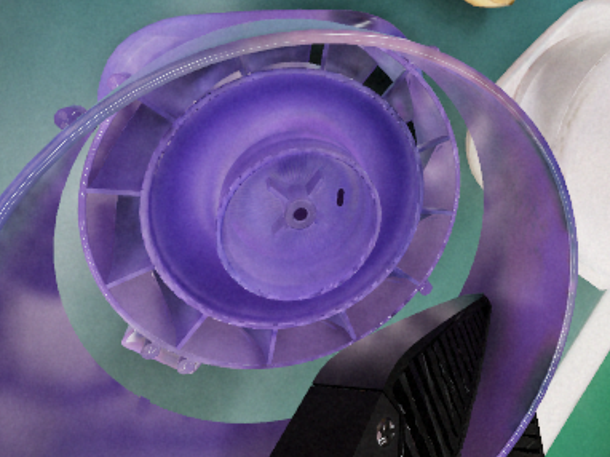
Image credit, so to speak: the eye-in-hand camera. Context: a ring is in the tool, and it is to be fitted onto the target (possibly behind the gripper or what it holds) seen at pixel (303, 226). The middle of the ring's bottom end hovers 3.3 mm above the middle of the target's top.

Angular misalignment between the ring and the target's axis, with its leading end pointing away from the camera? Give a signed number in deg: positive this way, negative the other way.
+1
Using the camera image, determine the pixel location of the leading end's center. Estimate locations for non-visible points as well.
[306, 233]
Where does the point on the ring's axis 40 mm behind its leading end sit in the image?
[331, 311]
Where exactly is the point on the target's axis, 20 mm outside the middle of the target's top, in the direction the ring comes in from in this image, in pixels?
[311, 258]
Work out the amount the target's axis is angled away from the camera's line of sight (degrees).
25°
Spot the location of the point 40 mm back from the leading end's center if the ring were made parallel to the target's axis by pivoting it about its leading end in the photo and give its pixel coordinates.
[327, 315]
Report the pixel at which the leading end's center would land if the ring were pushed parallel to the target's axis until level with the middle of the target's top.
[305, 228]
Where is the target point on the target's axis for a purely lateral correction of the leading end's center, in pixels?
[304, 231]
